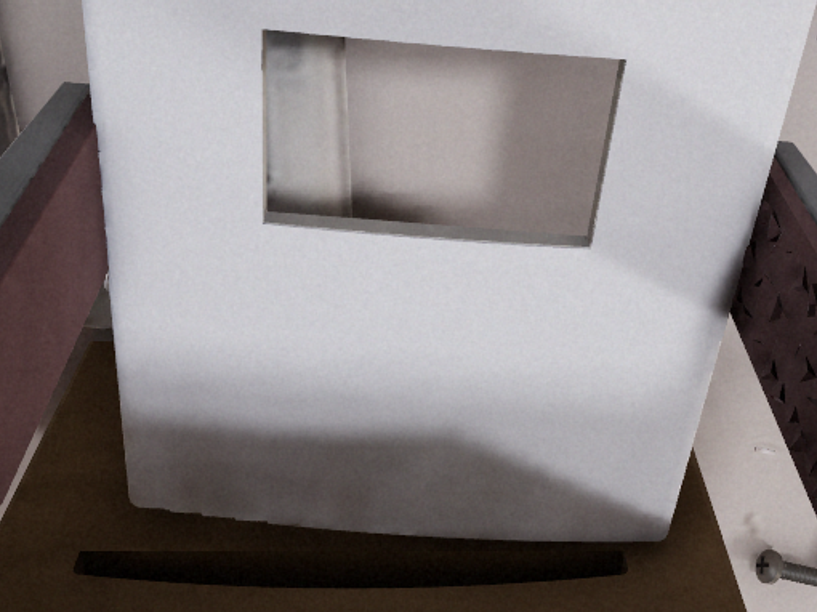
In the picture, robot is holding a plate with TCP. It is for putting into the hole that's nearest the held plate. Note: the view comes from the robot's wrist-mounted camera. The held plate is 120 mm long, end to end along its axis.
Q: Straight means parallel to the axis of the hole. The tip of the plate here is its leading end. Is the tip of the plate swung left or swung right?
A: It's swung left.
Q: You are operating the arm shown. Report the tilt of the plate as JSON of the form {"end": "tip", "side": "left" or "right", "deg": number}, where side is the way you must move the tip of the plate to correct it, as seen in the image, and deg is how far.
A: {"end": "tip", "side": "right", "deg": 5.1}
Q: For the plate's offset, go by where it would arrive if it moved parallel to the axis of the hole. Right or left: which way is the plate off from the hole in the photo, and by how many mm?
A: Right, 7.8 mm
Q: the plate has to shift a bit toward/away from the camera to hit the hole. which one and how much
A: toward, 5.4 mm
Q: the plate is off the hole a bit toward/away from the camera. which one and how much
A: away, 5.4 mm
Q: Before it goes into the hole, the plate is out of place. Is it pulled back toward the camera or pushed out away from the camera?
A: Pushed out
